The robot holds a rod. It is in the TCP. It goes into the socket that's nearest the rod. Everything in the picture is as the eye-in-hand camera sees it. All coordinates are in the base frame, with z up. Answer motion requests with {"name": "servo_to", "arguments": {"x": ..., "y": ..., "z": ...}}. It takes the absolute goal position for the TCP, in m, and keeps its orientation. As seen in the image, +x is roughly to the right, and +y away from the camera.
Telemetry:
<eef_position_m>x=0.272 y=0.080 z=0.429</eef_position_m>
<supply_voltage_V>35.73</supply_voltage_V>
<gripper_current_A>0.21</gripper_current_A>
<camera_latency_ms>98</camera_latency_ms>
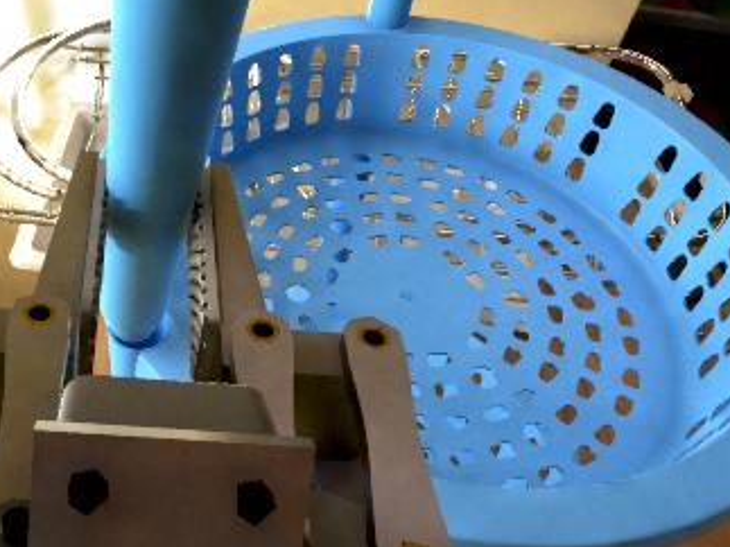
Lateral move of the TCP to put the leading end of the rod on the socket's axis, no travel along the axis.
{"name": "servo_to", "arguments": {"x": 0.274, "y": 0.080, "z": 0.429}}
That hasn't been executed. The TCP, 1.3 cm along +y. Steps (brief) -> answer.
Now at x=0.272 y=0.080 z=0.429
Move by x=0.000 y=0.013 z=0.000
x: 0.272 + 0.000 = 0.272
y: 0.080 + 0.013 = 0.093
z: 0.429 + 0.000 = 0.429
=> {"name": "servo_to", "arguments": {"x": 0.272, "y": 0.093, "z": 0.429}}
